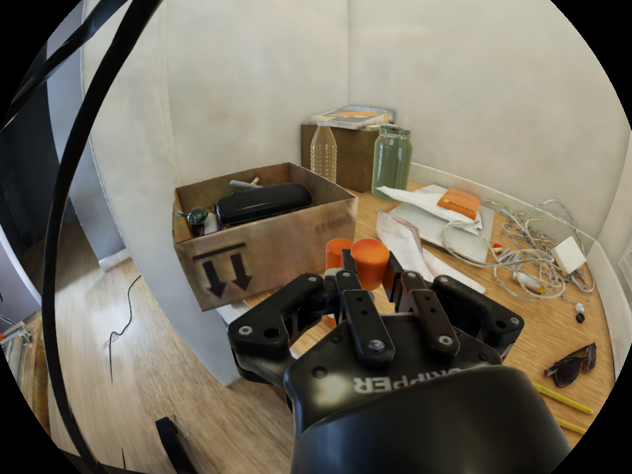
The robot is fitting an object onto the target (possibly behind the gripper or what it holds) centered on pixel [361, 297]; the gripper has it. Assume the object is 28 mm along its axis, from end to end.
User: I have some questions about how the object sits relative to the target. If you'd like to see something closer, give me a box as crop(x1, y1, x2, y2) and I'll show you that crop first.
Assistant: crop(310, 230, 410, 330)
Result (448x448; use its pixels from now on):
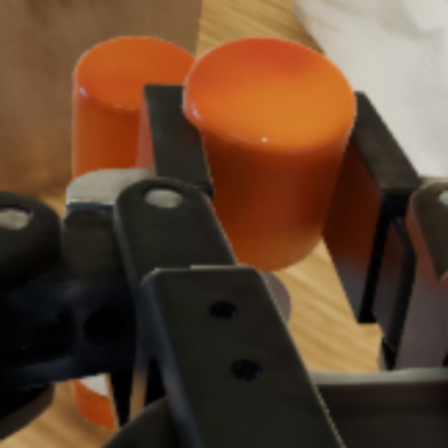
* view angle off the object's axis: 43 degrees
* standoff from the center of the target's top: 16.9 mm
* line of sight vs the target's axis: 42 degrees
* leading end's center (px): (247, 212)
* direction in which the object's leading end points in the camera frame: [0.00, 0.79, 0.62]

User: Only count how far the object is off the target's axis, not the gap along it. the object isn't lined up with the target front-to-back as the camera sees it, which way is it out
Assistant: back, away from the camera
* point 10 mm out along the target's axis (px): (239, 261)
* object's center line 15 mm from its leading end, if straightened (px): (259, 143)
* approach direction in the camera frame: [0.01, 0.83, 0.55]
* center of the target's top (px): (231, 300)
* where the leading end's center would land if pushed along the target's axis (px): (234, 281)
